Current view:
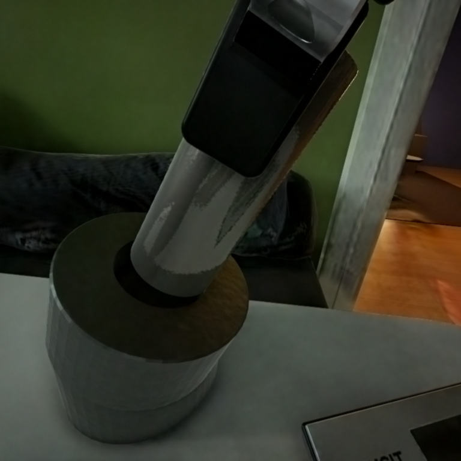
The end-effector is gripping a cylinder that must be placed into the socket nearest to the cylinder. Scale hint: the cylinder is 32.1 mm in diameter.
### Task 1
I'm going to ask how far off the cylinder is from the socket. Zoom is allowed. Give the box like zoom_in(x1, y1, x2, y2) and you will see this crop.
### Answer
zoom_in(10, 100, 280, 370)
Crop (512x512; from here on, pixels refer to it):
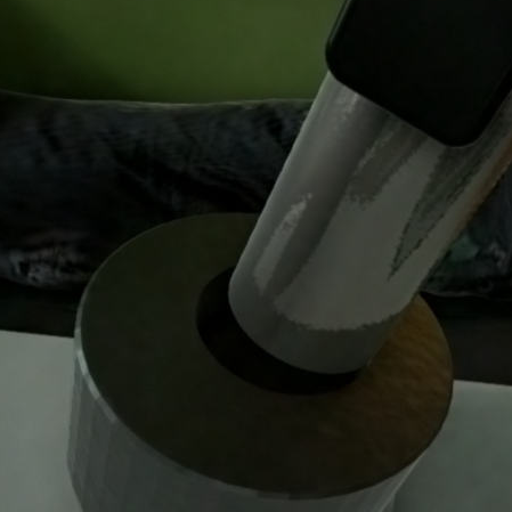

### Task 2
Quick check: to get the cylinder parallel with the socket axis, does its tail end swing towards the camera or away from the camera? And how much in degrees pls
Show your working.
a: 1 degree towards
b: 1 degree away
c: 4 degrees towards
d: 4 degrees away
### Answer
If it were straight, the cylinder would be seen about 48° from end-on
It's seen about 52° from end-on
Its tail end leans 52 - 48 = 4° away from the camera, so its leading end points towards the camera
=> c

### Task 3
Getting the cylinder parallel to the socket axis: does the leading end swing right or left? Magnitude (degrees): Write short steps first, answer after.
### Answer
Leading end at (308,310)
30 mm back along its center line: (377,192)
If it were straight, that would be at (358,188)
The difference has a component of 19.1 px right
At about 5.83 px/mm, that's 19.1 / 5.83 = 3.3 mm
Its tail end leans asin(3.3 / 30) = 6° that way, so its leading end points left
=> 6 degrees right
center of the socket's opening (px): (291,320)
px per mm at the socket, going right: 5.0
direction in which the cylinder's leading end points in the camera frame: [-0.50, 0.75, 0.44]
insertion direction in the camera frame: [-0.40, 0.76, 0.51]
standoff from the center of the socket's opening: 3.9 mm
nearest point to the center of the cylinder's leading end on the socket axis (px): (297,306)
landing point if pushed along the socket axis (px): (302,324)
